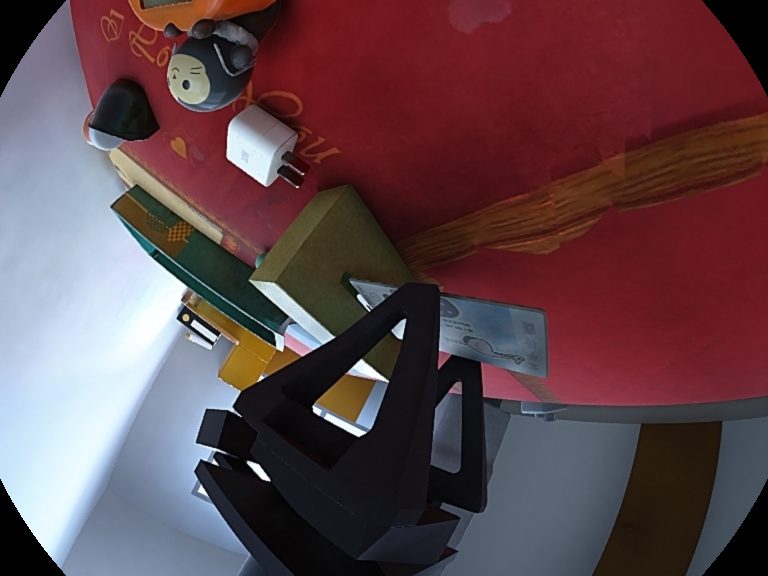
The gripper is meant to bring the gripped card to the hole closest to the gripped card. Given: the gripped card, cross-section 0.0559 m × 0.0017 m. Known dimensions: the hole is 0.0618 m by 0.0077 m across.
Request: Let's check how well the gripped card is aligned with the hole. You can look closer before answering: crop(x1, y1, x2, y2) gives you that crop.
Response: crop(200, 156, 620, 576)
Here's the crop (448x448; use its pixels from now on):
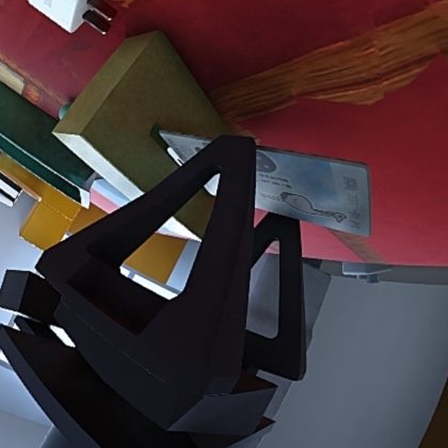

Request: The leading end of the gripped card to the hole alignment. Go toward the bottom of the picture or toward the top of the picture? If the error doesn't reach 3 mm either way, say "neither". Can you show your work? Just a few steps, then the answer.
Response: Leading end at (178, 162), hole at (184, 164)
Gap along the axis ≈ 1.1 mm
Pushed straight in, it lands at (176, 162)
Its miss has a component of 0.4 px toward the top of the picture
Scale that way ≈ 1.91 px/mm
Offset = 0.4 / 1.91 = 0.2 mm
Final answer: neither

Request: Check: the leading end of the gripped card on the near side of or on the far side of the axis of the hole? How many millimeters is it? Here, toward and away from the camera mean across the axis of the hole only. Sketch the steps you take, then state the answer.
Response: Leading end at (178, 162), hole at (184, 164)
Gap along the axis ≈ 1.1 mm
Pushed straight in, it lands at (176, 162)
Its miss has a component of 8.3 px to the near side
Scale that way ≈ 1.28 px/mm
Offset = 8.3 / 1.28 = 6.5 mm
Final answer: near side, 6.5 mm

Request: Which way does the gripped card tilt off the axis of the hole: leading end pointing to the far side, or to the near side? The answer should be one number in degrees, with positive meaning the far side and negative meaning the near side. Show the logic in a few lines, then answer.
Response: If it were straight, the gripped card would be seen about 47° from end-on
It's seen about 47° from end-on
Its back end leans 47 - 47 = 0°
Final answer: 0

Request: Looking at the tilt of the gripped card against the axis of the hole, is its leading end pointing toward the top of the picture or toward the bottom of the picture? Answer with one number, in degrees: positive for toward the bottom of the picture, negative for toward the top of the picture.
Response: -4
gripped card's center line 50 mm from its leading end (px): (263, 183)
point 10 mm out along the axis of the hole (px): (199, 166)
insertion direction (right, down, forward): [-0.77, -0.07, 0.64]
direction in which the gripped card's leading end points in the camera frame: [-0.74, -0.13, 0.66]
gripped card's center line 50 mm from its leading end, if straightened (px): (265, 175)
